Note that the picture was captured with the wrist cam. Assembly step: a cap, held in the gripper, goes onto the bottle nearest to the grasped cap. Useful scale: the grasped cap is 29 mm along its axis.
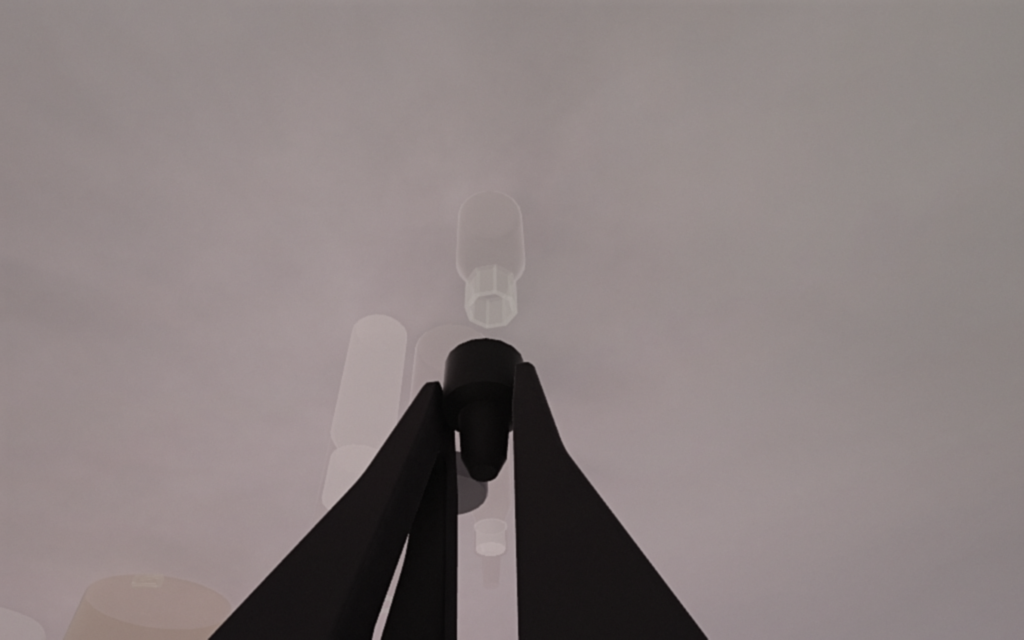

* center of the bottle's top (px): [490, 310]
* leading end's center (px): [484, 367]
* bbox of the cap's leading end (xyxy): [445, 338, 524, 393]
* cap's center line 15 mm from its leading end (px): [483, 417]
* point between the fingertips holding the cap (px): [483, 392]
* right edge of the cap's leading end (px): [524, 367]
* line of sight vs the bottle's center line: 43°
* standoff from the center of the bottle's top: 24.4 mm
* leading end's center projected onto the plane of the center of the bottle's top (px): [484, 296]
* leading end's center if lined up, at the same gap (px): [491, 380]
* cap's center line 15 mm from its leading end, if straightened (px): [484, 419]
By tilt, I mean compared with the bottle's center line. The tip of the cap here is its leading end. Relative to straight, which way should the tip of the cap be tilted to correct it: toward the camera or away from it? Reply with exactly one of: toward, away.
toward
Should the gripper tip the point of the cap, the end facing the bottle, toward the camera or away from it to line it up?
Toward the camera
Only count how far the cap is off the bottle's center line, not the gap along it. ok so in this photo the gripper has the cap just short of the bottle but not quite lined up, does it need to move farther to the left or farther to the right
farther to the right
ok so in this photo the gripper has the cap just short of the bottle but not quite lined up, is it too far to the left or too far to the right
too far to the left
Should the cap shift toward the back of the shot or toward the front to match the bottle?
Toward the back
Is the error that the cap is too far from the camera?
No
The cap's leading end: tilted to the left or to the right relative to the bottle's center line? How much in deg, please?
1° right
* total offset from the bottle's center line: 5.0 mm
